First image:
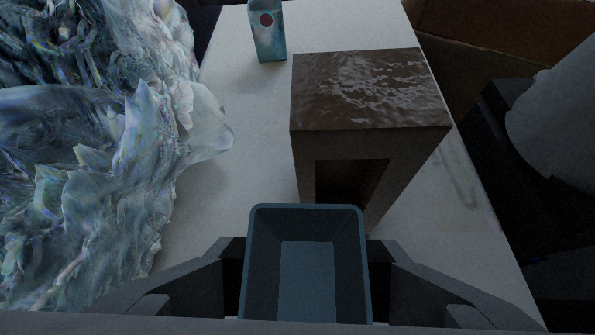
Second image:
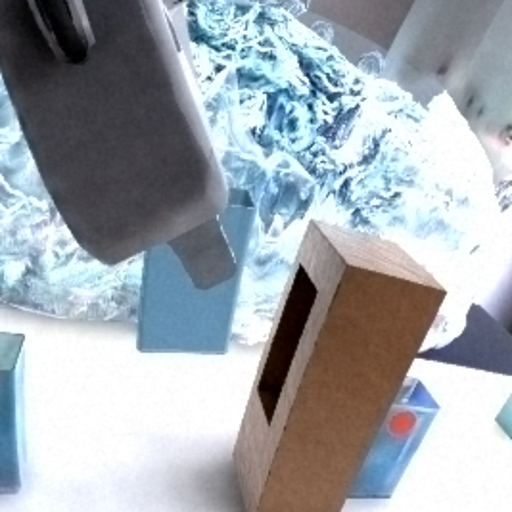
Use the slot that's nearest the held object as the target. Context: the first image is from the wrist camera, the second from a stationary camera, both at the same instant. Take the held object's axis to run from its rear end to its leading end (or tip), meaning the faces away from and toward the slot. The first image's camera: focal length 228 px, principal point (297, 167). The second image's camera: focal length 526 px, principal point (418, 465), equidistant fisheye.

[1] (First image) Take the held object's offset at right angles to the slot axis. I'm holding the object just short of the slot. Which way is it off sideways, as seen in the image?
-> Left.
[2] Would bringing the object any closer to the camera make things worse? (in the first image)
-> Yes
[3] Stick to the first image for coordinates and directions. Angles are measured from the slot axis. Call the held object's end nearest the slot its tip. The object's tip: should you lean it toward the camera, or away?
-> away
